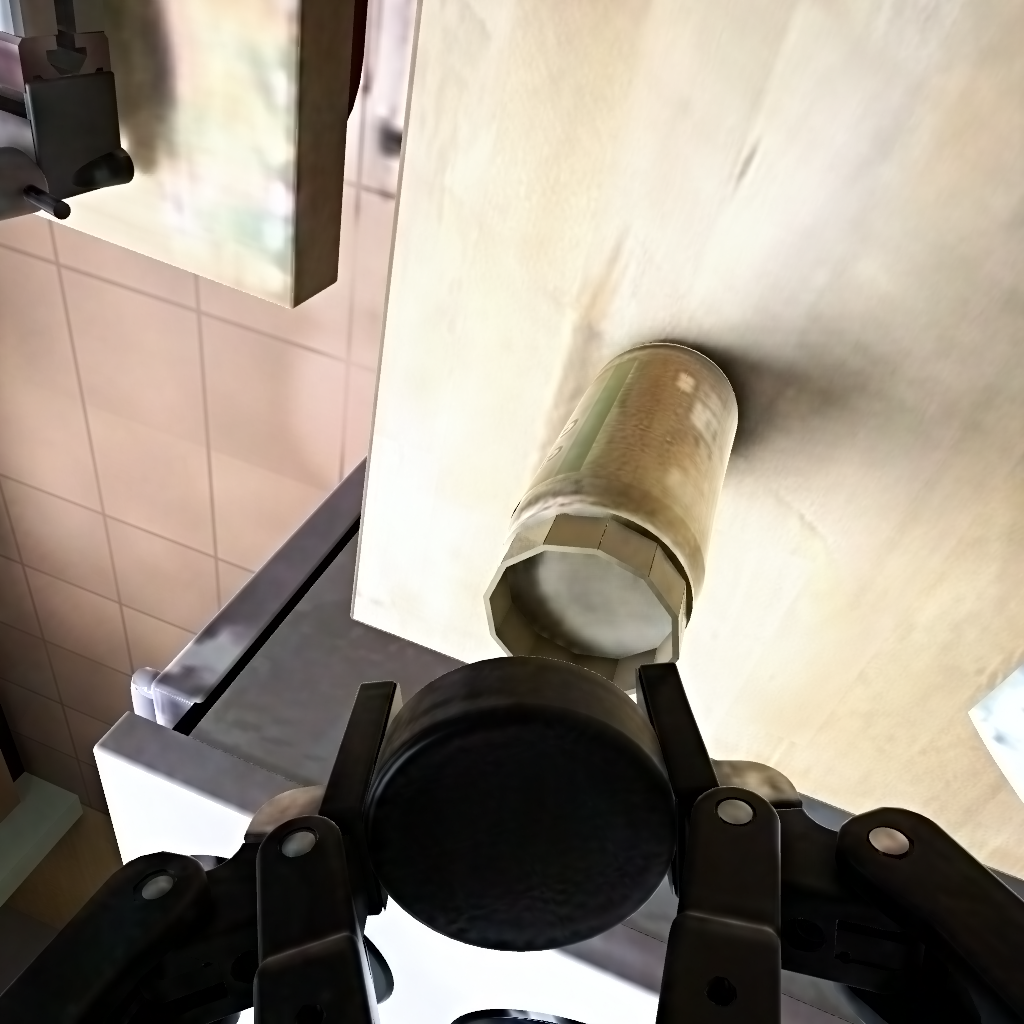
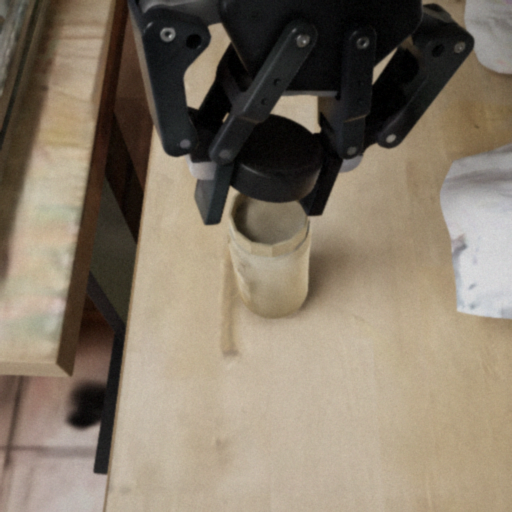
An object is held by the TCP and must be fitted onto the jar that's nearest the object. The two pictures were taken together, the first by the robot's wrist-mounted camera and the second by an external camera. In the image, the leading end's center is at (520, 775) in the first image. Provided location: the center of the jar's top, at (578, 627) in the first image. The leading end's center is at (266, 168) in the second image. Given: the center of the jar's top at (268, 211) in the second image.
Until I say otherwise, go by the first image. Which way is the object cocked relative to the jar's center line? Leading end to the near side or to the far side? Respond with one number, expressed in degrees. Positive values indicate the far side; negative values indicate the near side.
18
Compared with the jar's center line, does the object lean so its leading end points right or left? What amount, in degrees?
14 degrees left
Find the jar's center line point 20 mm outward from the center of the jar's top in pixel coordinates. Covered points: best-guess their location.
(553, 696)
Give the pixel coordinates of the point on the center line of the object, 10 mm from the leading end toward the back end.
(520, 817)
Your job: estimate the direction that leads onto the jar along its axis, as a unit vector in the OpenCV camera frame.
[0.31, -0.54, 0.78]
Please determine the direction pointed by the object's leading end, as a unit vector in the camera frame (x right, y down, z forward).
[0.01, -0.35, 0.94]
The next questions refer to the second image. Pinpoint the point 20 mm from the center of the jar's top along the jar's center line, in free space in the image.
(268, 191)
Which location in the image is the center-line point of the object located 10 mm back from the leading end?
(270, 151)
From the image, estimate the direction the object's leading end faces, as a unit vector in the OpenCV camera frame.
[-0.21, 0.69, 0.70]
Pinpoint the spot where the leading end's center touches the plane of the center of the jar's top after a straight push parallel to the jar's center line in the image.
(267, 211)
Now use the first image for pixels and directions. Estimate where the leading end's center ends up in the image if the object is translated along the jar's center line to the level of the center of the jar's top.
(575, 625)
